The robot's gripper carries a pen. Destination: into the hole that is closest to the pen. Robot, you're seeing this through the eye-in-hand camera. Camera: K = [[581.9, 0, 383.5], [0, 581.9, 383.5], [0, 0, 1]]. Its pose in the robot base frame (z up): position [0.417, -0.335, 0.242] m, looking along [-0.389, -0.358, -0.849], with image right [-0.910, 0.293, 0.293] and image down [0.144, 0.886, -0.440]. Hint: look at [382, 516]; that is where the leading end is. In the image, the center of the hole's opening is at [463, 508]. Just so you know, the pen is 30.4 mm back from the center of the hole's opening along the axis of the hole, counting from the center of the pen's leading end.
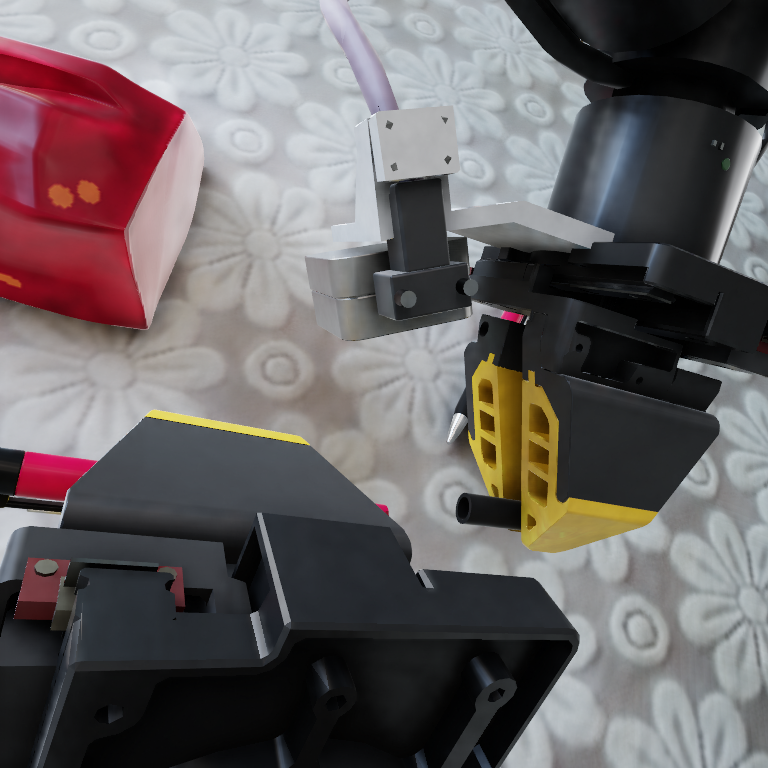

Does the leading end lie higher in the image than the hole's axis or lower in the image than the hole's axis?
lower
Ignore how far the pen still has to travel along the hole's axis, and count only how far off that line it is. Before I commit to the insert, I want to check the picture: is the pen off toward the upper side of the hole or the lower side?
It's off toward the lower side in the picture.
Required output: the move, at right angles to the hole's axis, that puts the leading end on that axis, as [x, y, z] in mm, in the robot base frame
[-1.9, -6.3, -1.5]
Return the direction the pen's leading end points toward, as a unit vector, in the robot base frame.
[-0.93, 0.27, -0.25]
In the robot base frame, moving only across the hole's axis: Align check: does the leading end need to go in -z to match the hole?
yes
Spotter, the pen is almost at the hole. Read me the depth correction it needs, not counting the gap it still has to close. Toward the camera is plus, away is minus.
-3.3 mm
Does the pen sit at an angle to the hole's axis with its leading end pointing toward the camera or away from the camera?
away
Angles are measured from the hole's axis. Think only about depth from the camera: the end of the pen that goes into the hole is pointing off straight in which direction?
Away from the camera
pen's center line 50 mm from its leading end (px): [225, 497]
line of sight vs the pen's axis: 59 degrees
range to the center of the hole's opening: 20.3 cm
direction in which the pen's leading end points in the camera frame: [0.85, 0.21, 0.48]
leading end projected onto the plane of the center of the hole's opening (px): [466, 526]
